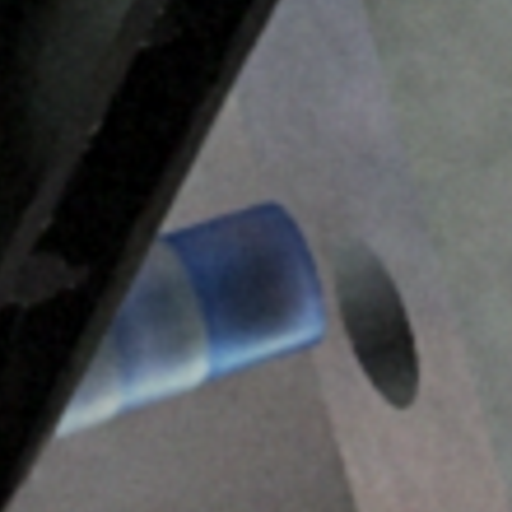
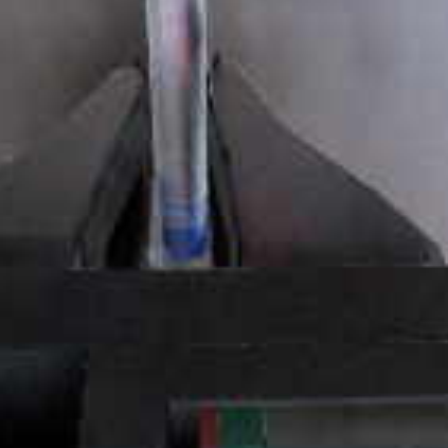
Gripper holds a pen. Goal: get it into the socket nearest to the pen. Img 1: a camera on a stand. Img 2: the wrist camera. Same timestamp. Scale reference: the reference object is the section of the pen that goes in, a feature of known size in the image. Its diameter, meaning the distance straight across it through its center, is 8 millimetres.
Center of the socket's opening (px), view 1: [375, 320]
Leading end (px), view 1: [299, 271]
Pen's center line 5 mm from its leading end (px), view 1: [208, 300]
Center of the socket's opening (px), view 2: [174, 253]
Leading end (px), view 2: [184, 249]
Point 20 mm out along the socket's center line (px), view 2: [170, 152]
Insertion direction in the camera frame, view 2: [0.00, 0.82, 0.57]
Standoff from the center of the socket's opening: 3.1 mm
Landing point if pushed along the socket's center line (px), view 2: [185, 264]
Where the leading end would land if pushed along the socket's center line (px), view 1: [354, 252]
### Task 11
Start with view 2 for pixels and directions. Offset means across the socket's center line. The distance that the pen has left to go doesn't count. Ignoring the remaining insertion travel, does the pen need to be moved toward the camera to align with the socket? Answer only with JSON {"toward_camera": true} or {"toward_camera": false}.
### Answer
{"toward_camera": false}
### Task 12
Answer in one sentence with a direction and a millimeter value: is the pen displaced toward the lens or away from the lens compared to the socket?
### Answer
It is displaced 3.2 mm toward the lens.
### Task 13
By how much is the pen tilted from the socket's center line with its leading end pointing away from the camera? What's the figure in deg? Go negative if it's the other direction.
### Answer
2
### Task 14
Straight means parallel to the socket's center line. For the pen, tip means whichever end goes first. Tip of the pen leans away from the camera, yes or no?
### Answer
Yes
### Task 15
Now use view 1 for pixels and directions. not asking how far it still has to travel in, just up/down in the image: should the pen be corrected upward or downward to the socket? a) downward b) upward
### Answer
a
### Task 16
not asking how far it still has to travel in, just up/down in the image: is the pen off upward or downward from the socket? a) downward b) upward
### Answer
b
